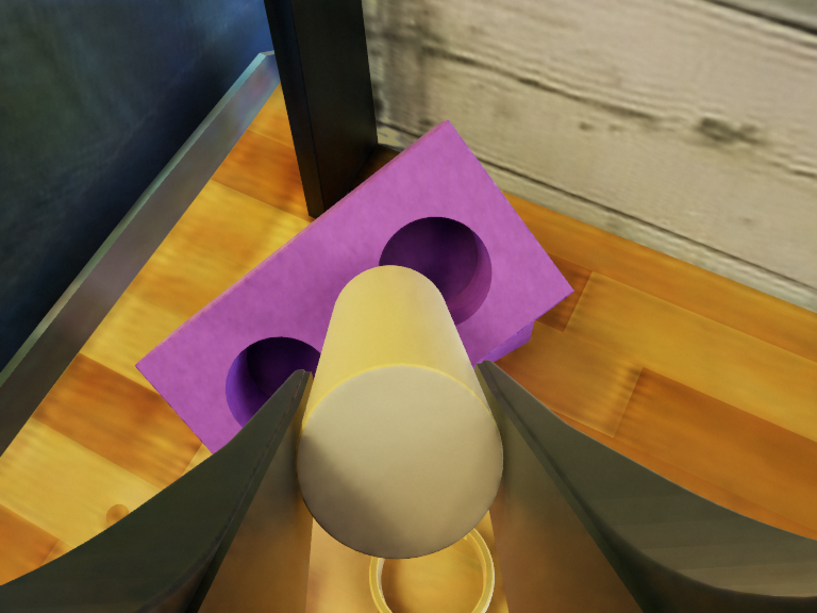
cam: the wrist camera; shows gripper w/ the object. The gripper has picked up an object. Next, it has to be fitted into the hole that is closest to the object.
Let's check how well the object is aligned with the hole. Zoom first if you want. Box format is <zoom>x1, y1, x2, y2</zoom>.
<zoom>230, 130, 600, 500</zoom>
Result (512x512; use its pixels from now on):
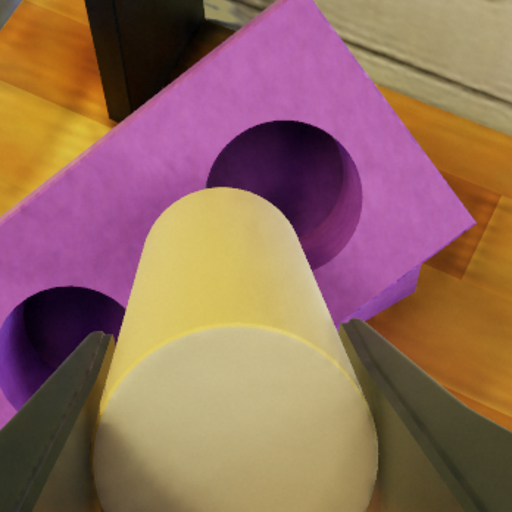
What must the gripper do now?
Shift the object 11.9 mm right and 10.2 mm up in the image. Then guide it straight in.
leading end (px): x=222, y=266
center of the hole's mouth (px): x=283, y=199
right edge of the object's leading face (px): x=302, y=265
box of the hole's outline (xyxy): [205, 120, 362, 275]
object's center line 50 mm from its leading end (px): x=227, y=346
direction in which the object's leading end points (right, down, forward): [-0.04, -0.20, 0.98]
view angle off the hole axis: 10°
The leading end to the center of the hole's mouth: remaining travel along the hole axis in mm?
Unclear when looking along the axis: about 0 to 22 mm. A side view would settle it.
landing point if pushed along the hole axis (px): x=222, y=251
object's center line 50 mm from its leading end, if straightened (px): x=223, y=348
